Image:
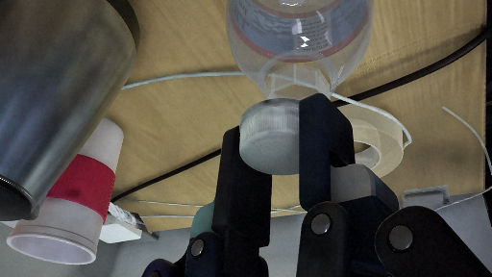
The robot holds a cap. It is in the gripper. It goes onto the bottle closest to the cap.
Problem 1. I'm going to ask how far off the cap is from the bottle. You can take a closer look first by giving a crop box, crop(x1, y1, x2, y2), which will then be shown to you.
crop(190, 20, 350, 180)
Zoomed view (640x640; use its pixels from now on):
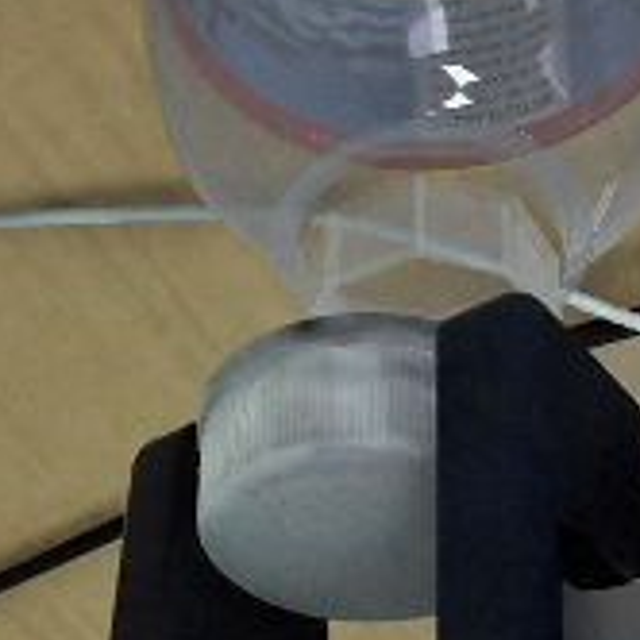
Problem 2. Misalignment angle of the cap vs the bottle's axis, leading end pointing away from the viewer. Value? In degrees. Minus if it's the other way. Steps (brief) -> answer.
Leading end at (368, 421)
10 mm back along its center line: (366, 520)
If it were straight, that would be at (365, 518)
The difference has a component of 1.1 px away from the viewer
At about 6.85 px/mm, that's 1.1 / 6.85 = 0.2 mm
Its tail end leans asin(0.2 / 10) = 1° that way, so its leading end points toward the viewer
Answer: -1
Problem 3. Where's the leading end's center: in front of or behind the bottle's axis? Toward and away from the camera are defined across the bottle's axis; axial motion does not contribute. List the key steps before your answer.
Leading end at (368, 421), bottle at (428, 335)
Gap along the axis ≈ 12.5 mm
Pushed straight on, it lands at (372, 311)
Its miss has a component of 23.6 px toward the viewer
Scale that way ≈ 7.3 px/mm
Offset = 23.6 / 7.3 = 3.2 mm
Answer: In front
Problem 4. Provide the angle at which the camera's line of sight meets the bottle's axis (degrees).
49
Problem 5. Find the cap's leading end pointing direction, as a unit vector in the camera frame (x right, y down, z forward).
[0.07, -0.82, 0.56]
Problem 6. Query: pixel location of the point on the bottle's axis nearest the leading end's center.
(427, 445)
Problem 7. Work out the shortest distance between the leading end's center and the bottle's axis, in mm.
6.0
